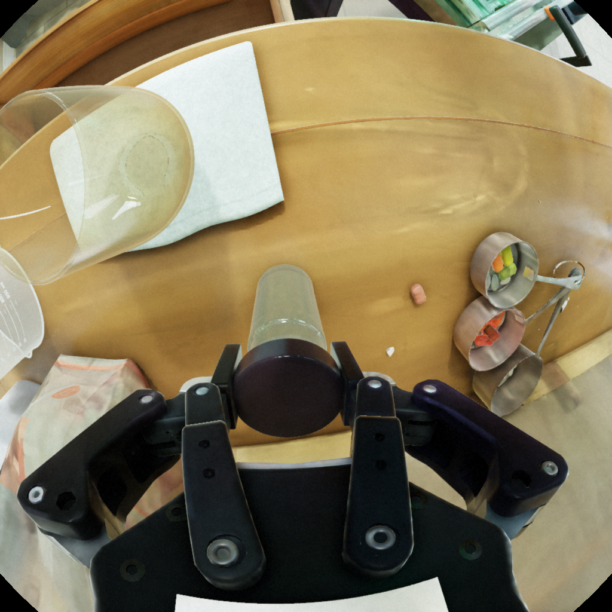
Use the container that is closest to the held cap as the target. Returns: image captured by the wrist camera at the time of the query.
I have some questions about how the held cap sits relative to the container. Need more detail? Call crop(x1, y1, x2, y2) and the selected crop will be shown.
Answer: crop(200, 250, 370, 420)
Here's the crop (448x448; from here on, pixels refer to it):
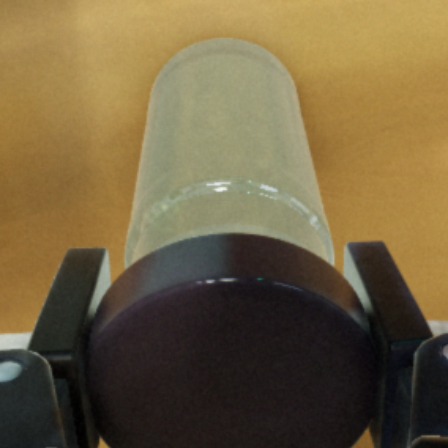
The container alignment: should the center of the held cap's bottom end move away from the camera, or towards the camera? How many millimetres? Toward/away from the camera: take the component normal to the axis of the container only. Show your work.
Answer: Leading end at (230, 350), container at (231, 307)
Gap along the axis ≈ 19.2 mm
Pushed straight on, it lands at (227, 274)
Its miss has a component of 33.3 px towards the camera
Scale that way ≈ 4.16 px/mm
Offset = 33.3 / 4.16 = 8.0 mm
=> away, 8.0 mm
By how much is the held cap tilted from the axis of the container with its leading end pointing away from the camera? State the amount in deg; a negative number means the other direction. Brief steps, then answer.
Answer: If it were straight, the held cap would be seen about 45° from end-on
It's seen about 40° from end-on
Its tail end leans 45 - 40 = 5° towards the camera, so its leading end points away from the camera
=> 5
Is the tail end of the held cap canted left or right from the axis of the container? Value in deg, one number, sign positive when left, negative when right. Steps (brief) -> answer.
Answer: Leading end at (230, 350)
10 mm back along its center line: (232, 393)
If it were straight, that would be at (232, 397)
The difference has a component of 0.0 px left
At about 6.79 px/mm, that's 0.0 / 6.79 = 0.0 mm
Its tail end leans asin(0.0 / 10) = 0° that way
=> 0
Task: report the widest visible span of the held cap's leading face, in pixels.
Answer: 278 px
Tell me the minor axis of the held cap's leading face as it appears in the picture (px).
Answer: 212 px
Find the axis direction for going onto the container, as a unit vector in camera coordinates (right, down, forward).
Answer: [-0.08, -0.49, 0.87]
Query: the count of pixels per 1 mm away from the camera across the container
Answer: 4.0
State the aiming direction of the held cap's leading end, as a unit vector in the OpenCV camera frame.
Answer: [-0.08, -0.41, 0.91]
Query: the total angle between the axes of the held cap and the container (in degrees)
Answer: 5 deg
